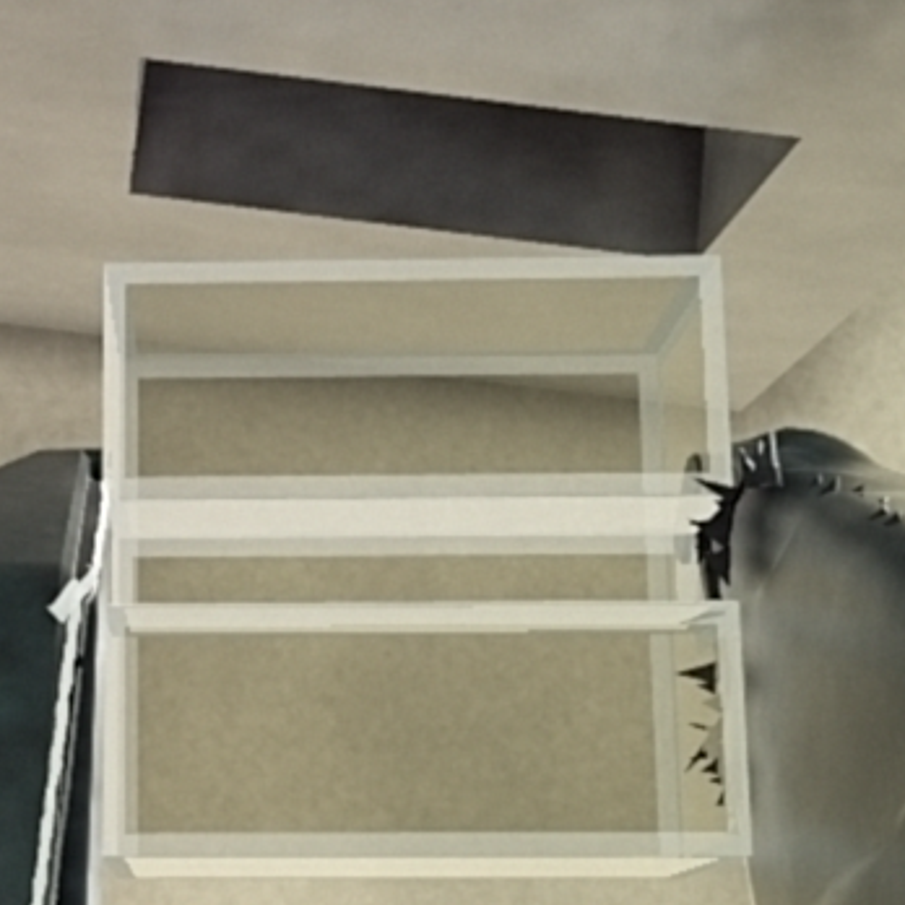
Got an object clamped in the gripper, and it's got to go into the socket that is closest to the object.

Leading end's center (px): [397, 311]

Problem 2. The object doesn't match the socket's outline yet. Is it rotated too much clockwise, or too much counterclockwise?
It's rotated too much counterclockwise.

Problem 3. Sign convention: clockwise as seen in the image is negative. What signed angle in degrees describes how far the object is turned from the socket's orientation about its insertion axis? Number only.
4
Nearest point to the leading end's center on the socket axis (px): [428, 289]

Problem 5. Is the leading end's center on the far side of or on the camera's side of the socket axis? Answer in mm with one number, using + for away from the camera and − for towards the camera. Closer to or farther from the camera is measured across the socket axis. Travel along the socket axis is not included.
3.7

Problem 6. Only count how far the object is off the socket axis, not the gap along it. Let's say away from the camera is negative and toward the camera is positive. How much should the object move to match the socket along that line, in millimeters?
+3.7 mm
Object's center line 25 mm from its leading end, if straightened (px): [350, 804]
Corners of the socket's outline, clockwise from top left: [139, 57], [802, 137], [696, 262], [128, 193]

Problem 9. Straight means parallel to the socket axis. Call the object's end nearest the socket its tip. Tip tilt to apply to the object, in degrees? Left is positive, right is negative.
-6°

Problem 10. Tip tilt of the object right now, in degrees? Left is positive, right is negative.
+6°
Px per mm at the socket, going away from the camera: 8.1
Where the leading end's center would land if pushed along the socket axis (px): [408, 194]

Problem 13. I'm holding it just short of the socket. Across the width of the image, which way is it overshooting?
To the left.

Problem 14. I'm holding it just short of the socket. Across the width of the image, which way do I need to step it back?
To the right.
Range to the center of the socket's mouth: 10.8 cm

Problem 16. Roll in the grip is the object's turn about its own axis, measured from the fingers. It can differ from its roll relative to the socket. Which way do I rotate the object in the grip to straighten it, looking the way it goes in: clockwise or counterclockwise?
clockwise

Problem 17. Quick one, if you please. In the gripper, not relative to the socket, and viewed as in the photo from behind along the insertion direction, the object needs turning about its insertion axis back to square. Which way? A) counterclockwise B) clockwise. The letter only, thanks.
B
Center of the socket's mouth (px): [439, 167]
